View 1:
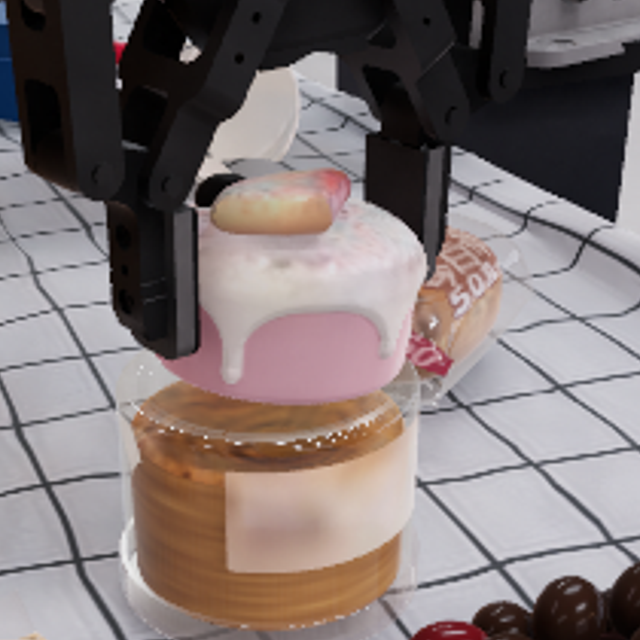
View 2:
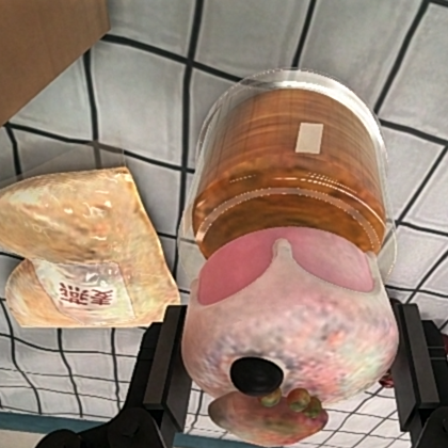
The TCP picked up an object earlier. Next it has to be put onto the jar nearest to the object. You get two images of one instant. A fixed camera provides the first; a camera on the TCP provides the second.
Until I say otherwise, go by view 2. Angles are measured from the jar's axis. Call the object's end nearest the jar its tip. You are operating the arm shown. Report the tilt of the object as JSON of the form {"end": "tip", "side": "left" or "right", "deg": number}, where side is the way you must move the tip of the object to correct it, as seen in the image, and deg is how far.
{"end": "tip", "side": "right", "deg": 6}
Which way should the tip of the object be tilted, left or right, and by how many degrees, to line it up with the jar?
Right, 6 degrees
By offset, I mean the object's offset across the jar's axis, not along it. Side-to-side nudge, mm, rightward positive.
-1 mm
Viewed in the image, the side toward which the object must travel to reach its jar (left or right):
Left
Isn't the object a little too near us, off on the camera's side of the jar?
No
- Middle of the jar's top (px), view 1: (265, 375)
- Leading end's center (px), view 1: (277, 357)
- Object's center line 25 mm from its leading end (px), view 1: (285, 266)
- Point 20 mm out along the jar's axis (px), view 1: (264, 305)
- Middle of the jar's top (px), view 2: (287, 265)
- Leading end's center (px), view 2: (289, 286)
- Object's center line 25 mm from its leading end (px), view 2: (294, 343)
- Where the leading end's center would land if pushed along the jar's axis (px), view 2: (289, 273)
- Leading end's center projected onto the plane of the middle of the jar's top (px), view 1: (277, 379)
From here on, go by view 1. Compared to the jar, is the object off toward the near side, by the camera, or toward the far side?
Toward the near side, 3 mm.
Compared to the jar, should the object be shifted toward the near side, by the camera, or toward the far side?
Toward the far side, 3 mm.
